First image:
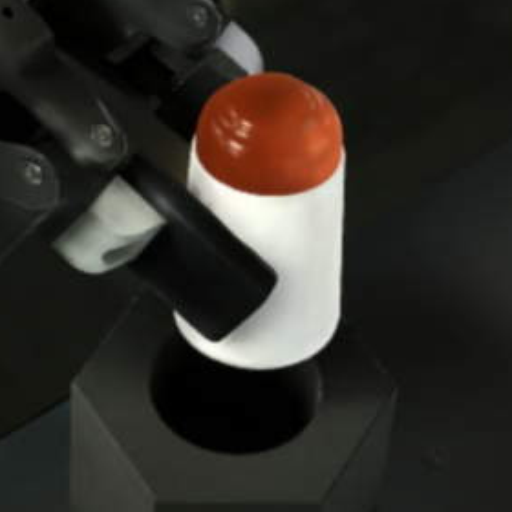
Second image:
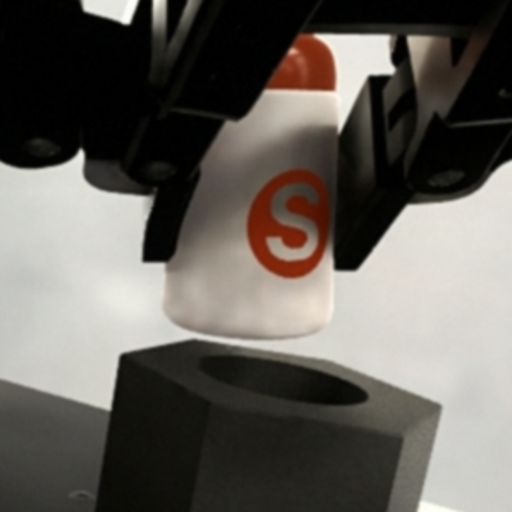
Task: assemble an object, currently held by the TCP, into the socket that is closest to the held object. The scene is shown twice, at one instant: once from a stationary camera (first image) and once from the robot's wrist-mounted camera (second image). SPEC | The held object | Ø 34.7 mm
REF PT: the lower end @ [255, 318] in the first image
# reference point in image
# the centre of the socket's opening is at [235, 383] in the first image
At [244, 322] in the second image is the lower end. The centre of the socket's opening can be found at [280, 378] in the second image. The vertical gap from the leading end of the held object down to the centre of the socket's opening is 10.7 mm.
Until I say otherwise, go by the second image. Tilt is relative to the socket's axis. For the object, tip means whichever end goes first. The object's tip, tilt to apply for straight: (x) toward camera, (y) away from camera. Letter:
x
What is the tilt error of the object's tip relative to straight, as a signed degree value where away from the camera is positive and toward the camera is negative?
+5°
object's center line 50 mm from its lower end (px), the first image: [269, 133]
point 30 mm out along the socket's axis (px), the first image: [243, 294]
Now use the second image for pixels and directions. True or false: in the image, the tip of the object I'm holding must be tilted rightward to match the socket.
False
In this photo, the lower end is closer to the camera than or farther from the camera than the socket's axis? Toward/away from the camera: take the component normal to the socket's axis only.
closer
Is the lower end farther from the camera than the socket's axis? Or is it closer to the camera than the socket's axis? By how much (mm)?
closer, 2.8 mm
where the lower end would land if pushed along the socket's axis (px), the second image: [234, 371]
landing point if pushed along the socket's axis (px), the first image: [252, 350]
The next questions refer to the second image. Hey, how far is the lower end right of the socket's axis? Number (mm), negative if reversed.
-9.4
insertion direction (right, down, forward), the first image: [-0.06, 0.63, 0.78]
